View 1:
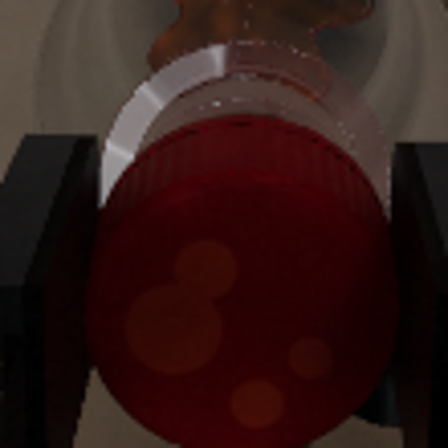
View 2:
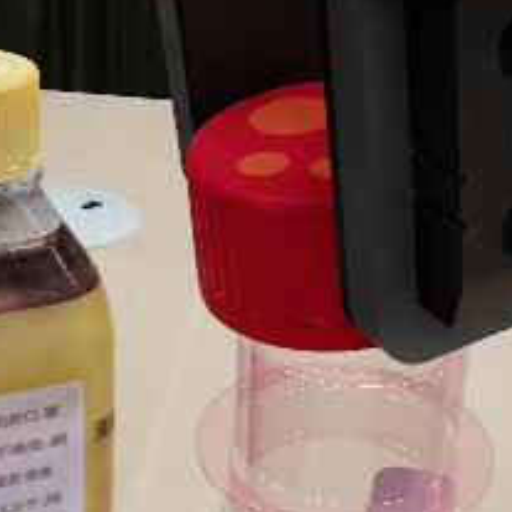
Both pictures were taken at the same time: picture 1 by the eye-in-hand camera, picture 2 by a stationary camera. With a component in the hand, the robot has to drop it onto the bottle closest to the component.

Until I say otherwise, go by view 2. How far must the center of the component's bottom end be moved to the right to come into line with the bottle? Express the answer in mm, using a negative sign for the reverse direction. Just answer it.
1.9
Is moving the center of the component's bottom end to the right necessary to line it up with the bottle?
Yes
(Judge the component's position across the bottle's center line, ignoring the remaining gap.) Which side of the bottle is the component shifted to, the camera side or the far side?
The camera side, 1.2 mm.
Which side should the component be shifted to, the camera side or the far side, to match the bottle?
The far side, 1.2 mm.
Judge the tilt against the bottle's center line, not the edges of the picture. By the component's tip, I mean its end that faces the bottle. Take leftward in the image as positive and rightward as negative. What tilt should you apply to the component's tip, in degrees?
8°
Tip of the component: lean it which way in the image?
Left
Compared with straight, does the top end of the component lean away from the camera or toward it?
toward
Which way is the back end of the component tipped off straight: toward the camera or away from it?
The back end is tipped toward the camera.
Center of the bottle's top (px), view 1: (243, 216)
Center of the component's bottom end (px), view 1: (243, 253)
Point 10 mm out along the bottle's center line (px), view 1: (244, 239)
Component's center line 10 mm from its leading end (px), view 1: (243, 296)
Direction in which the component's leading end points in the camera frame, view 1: [-0.02, -0.28, 0.96]
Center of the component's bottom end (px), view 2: (339, 272)
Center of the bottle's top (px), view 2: (353, 323)
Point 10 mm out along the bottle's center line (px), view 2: (361, 238)
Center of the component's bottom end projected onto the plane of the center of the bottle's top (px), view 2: (334, 327)
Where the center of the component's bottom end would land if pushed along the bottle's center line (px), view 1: (242, 238)
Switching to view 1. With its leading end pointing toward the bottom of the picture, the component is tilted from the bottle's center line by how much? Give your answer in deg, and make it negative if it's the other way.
-10
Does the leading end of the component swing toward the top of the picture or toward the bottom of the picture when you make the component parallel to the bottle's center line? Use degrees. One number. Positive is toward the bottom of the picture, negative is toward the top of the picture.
10
